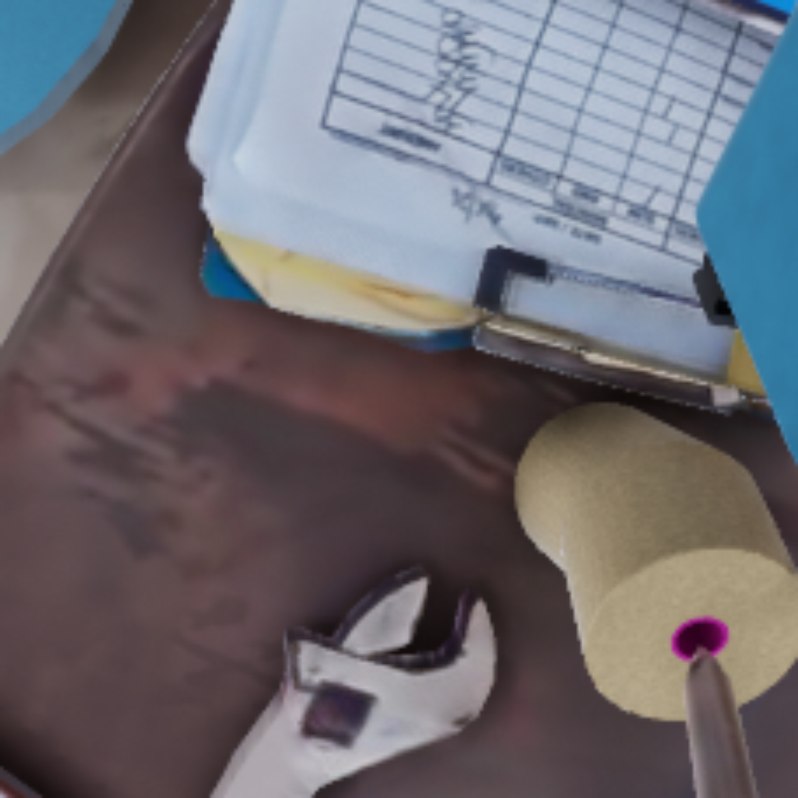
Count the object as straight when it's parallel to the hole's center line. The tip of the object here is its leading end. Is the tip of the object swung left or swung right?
It's swung right.
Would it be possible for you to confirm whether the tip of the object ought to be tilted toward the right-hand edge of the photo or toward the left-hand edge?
It ought to be tilted toward the left-hand edge.
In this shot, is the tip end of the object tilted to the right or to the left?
It's tilted to the right.
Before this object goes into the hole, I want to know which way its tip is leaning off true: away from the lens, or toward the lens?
Away from the lens
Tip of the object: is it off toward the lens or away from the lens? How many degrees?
Away from the lens, 21°
